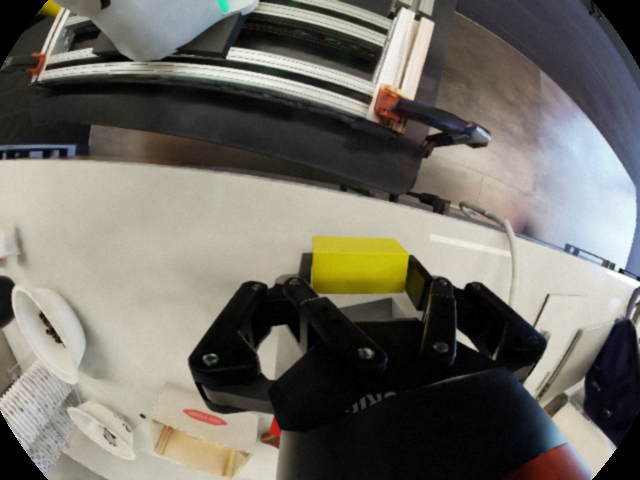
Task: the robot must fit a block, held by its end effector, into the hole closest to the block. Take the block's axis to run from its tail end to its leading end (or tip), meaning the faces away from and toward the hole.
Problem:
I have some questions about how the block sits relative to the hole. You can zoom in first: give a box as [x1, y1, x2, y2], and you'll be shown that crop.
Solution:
[240, 200, 430, 390]
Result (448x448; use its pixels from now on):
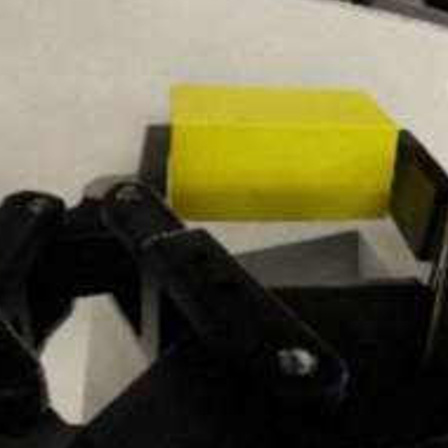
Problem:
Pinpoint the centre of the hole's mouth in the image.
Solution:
(280, 271)
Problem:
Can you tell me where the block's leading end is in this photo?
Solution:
(273, 197)
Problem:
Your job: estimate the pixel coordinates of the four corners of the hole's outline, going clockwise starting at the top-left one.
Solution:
(178, 263), (358, 228), (392, 275), (185, 318)
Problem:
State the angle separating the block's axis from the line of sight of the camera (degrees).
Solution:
61
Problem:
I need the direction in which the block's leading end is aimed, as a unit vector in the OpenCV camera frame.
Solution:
[-0.04, 0.94, 0.33]
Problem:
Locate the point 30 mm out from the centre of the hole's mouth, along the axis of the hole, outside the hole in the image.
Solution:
(272, 185)
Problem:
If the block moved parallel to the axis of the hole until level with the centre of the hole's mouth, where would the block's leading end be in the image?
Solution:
(281, 271)
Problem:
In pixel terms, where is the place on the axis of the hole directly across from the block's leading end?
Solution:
(273, 197)
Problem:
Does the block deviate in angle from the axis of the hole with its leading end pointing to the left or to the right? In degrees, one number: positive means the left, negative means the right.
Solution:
11
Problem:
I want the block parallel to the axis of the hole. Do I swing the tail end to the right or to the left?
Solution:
Left
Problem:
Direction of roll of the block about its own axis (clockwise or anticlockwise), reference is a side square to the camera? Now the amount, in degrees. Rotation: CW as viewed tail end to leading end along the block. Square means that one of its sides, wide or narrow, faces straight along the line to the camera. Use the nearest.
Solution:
12° anticlockwise
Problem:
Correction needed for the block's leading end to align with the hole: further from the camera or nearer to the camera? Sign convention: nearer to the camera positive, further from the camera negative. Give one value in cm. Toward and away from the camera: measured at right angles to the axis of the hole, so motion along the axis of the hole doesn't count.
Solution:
0.00
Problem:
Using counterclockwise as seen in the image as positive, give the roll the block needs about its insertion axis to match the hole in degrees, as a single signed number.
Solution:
4
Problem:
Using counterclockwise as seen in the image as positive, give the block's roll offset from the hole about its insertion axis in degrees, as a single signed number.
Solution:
-4
